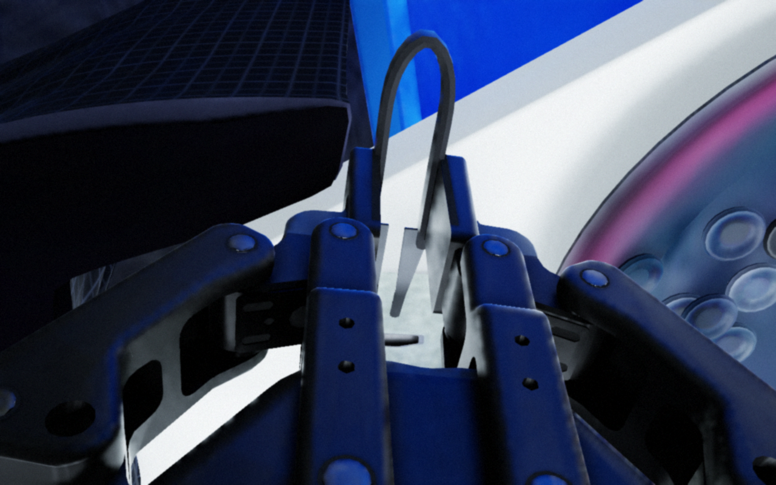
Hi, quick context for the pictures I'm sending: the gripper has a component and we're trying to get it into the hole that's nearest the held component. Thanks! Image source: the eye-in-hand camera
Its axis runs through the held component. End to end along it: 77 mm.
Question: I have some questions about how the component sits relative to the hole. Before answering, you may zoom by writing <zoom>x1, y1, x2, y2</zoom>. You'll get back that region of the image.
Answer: <zoom>280, 110, 550, 380</zoom>
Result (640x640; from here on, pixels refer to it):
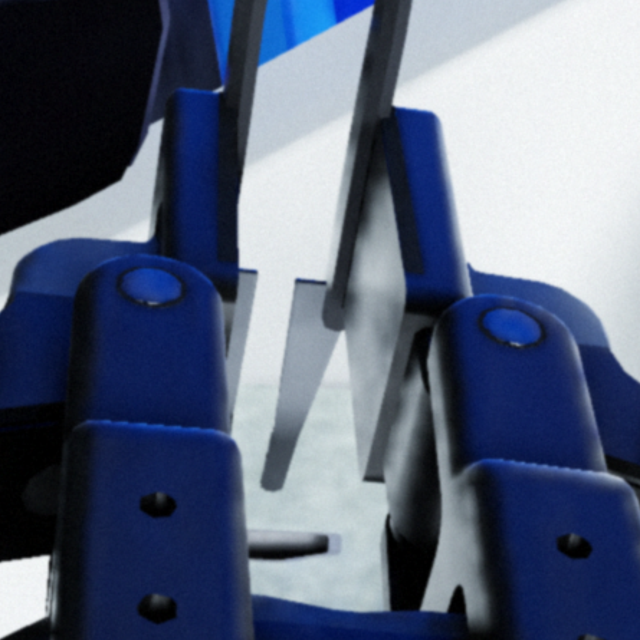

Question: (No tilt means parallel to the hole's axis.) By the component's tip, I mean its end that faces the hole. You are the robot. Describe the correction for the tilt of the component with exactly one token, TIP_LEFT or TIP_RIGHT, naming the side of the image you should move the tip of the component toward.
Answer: TIP_RIGHT

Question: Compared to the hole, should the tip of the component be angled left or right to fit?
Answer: Right.

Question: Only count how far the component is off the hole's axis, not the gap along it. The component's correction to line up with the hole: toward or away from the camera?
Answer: Away

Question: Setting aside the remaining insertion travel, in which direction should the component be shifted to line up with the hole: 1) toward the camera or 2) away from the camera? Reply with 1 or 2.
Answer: 2

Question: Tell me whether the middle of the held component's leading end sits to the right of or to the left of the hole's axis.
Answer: left

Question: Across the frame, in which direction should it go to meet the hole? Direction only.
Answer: right

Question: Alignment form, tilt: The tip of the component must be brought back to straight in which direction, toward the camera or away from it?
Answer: The tip must be brought back 3° away from the camera.

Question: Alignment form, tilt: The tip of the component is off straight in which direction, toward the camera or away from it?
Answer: The tip is off straight by 3° toward the camera.

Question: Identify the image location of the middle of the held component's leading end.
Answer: [242, 485]

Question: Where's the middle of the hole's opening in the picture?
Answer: [257, 545]

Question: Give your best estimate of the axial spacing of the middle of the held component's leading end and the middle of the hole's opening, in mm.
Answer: 10.3 mm

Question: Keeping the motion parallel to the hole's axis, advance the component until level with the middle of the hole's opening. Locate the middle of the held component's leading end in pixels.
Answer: [241, 552]
